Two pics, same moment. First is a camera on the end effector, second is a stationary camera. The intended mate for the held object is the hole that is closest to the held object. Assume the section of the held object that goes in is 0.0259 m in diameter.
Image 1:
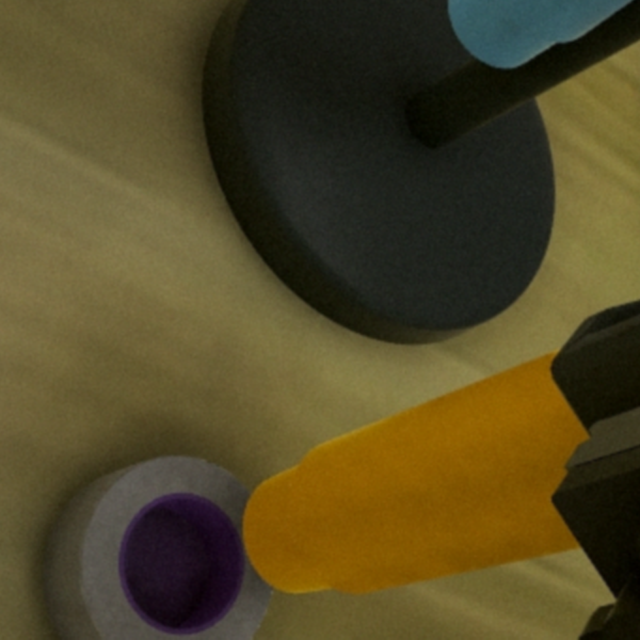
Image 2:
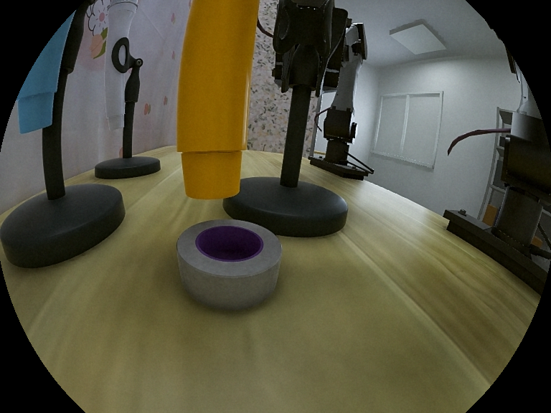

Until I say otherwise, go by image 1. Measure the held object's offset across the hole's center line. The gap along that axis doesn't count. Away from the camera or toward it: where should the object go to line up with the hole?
Toward it
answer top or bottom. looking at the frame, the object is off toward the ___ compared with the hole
top
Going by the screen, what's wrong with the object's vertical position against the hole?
It's high
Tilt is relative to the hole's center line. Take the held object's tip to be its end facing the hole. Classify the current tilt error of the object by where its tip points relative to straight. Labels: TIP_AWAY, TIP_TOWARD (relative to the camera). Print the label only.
TIP_TOWARD
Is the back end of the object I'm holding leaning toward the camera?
No.
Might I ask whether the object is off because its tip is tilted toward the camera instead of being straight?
Yes
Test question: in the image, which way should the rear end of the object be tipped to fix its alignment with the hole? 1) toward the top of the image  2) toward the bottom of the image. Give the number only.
2
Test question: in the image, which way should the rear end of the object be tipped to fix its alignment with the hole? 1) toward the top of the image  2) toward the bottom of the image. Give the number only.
2
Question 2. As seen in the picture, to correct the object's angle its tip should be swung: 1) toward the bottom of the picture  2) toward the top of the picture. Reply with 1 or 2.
2
